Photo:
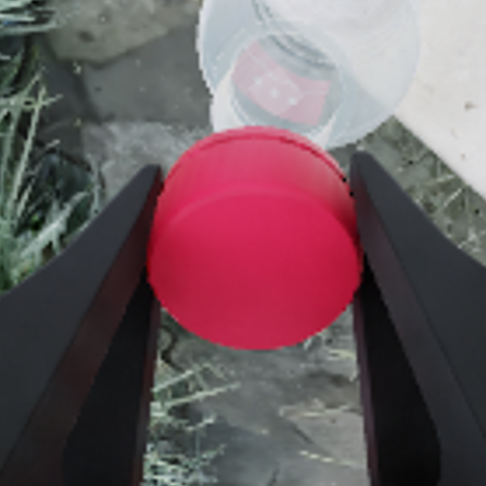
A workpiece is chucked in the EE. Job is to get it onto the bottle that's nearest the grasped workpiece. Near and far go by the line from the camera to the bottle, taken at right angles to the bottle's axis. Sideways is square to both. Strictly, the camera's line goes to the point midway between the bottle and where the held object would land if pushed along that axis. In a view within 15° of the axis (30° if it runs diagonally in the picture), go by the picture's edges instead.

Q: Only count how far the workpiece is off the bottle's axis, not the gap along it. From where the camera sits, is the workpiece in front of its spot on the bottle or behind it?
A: behind

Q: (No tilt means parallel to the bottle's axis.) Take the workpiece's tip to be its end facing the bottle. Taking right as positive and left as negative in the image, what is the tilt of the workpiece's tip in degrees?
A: -10°

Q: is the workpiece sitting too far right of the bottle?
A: yes

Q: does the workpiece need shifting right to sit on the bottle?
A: no
